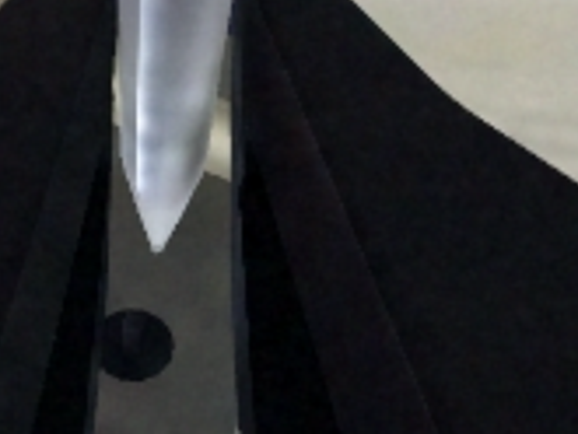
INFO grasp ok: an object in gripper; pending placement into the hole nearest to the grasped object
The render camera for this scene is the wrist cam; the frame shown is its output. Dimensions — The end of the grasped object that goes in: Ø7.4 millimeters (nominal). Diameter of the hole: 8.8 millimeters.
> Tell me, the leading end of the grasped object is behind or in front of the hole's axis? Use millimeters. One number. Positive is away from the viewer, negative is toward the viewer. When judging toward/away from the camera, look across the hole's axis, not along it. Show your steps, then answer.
Leading end at (157, 247), hole at (132, 344)
Gap along the axis ≈ 14.7 mm
Pushed straight in, it lands at (152, 322)
Its miss has a component of 23.1 px away from the viewer
Scale that way ≈ 8.3 px/mm
Offset = 23.1 / 8.3 = 2.8 mm
Answer: 2.8
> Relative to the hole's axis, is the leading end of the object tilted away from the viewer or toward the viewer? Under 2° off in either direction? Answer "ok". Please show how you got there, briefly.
Leading end at (157, 247)
30 mm back along its center line: (168, 96)
If it were straight, that would be at (171, 44)
The difference has a component of 48.6 px toward the viewer
At about 9.7 px/mm, that's 48.6 / 9.7 = 5.0 mm
Its rear end leans asin(5.0 / 30) = 10° that way, so its leading end points away from the viewer
Answer: Away
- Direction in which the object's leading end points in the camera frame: [-0.01, 0.44, 0.90]
